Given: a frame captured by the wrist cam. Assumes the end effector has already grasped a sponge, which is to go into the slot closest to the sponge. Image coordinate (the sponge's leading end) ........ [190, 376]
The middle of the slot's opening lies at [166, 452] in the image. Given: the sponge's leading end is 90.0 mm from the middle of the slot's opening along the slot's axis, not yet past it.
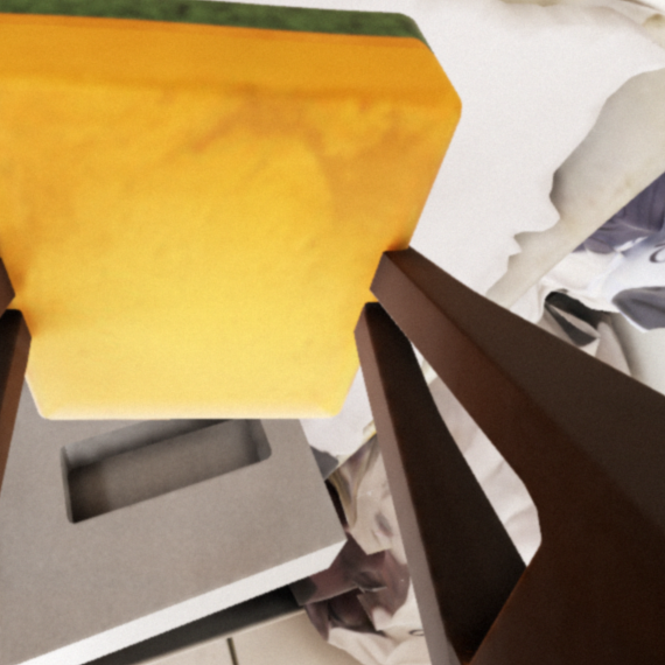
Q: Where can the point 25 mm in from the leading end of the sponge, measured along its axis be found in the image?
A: [193, 326]

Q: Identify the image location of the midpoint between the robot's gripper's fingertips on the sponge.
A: [192, 240]

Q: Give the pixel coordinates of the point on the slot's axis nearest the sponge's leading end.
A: [163, 325]

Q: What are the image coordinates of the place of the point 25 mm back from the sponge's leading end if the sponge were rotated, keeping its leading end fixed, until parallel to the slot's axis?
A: [192, 324]

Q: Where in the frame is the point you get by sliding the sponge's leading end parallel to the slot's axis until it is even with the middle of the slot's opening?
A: [186, 495]

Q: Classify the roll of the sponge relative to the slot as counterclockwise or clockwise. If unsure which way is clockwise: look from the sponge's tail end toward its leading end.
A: clockwise

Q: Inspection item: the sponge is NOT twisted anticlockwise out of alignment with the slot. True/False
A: True

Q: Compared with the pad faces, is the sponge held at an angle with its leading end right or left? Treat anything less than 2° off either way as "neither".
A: neither

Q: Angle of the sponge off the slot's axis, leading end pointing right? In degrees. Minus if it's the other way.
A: -0.3

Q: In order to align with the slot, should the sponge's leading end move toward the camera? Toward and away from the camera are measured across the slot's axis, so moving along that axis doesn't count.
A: no

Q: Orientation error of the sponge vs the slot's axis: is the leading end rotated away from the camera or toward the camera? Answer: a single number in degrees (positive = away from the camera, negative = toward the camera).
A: 0.8

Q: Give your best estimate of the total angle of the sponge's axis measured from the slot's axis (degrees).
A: 0.9°
